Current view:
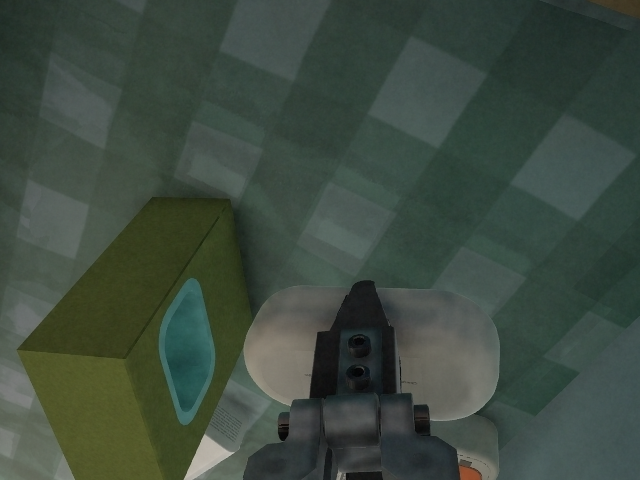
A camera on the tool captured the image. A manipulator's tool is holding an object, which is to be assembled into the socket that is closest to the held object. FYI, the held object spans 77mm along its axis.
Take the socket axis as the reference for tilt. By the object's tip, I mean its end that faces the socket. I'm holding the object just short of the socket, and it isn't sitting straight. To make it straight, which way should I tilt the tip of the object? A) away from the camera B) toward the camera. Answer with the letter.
B
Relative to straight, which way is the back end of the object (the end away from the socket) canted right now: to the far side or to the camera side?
Camera side
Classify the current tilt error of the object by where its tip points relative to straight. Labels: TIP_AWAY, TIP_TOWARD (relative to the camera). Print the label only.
TIP_AWAY
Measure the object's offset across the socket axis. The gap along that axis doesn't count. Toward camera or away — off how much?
28.3 mm toward the camera.
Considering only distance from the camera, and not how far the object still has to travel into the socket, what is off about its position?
It is too close to the camera
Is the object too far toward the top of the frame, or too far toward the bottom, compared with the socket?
Too far toward the top
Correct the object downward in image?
Yes
